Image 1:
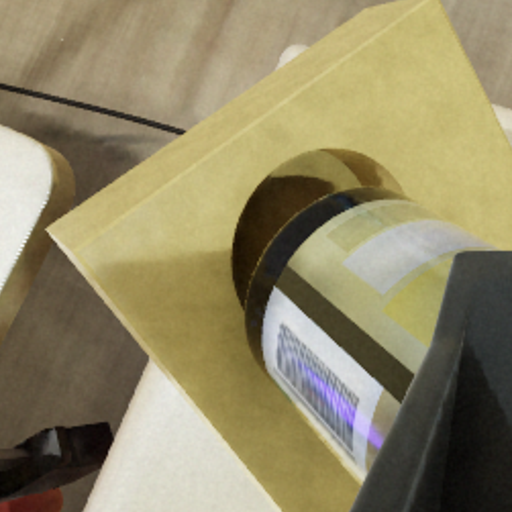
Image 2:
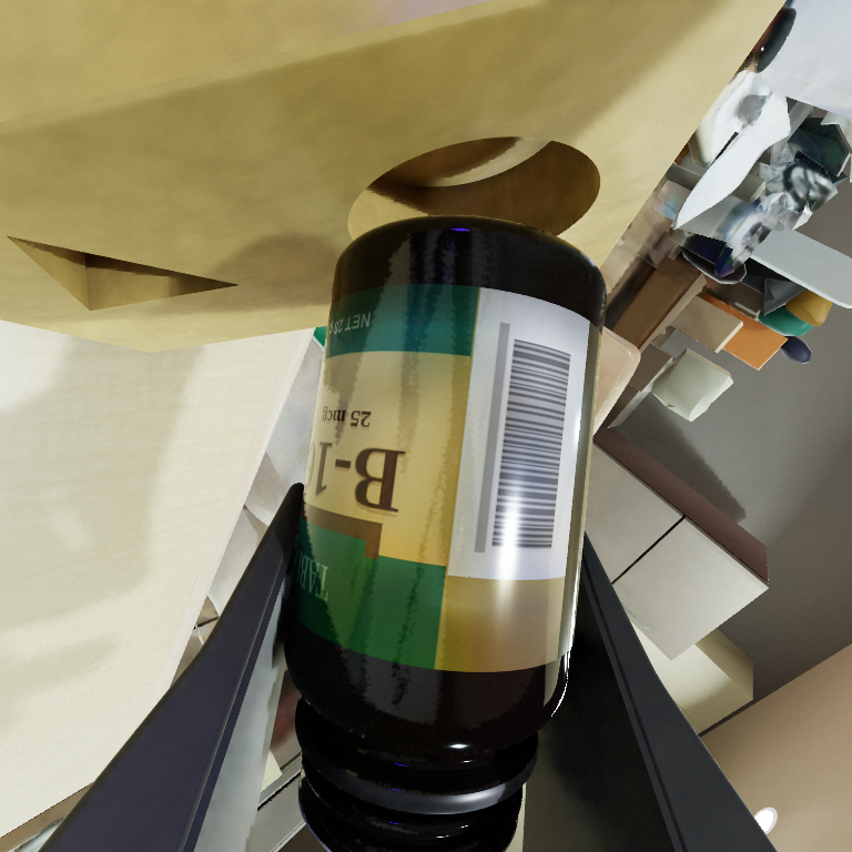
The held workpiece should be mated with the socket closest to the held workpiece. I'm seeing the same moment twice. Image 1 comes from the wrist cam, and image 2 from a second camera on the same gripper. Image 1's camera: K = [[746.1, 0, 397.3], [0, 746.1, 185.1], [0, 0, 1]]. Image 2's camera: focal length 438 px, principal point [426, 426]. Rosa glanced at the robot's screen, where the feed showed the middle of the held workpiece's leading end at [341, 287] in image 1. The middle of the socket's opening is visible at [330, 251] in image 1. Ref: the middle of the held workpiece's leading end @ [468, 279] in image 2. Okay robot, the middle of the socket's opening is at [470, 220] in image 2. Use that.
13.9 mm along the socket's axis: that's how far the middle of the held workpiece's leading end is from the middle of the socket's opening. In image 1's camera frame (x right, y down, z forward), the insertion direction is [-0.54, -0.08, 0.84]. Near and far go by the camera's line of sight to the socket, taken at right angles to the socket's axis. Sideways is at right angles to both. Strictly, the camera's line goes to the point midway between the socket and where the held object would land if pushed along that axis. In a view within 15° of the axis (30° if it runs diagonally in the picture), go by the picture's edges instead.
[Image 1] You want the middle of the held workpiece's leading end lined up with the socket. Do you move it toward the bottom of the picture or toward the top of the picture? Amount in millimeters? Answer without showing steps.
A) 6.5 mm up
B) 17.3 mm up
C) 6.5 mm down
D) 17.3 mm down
A
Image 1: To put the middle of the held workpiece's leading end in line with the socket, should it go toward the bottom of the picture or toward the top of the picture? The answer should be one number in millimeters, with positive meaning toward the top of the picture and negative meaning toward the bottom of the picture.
6.5
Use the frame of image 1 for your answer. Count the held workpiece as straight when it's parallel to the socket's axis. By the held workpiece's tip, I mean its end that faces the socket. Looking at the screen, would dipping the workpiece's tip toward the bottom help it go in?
Yes
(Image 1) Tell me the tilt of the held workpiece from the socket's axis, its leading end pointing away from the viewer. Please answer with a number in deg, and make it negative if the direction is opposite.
-8.1
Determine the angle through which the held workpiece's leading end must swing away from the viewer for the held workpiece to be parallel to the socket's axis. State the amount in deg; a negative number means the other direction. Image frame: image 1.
8.1
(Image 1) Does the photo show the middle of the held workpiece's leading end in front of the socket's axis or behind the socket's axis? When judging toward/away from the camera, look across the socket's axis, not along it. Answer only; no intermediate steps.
In front
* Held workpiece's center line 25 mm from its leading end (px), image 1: [409, 341]
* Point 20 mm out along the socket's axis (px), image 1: [375, 266]
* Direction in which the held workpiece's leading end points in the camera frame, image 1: [-0.57, -0.31, 0.76]
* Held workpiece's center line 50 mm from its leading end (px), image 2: [435, 556]
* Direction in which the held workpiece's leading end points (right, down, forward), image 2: [0.12, -0.99, 0.08]
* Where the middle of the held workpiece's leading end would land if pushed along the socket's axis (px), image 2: [460, 204]
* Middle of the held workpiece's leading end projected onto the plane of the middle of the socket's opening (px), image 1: [312, 275]
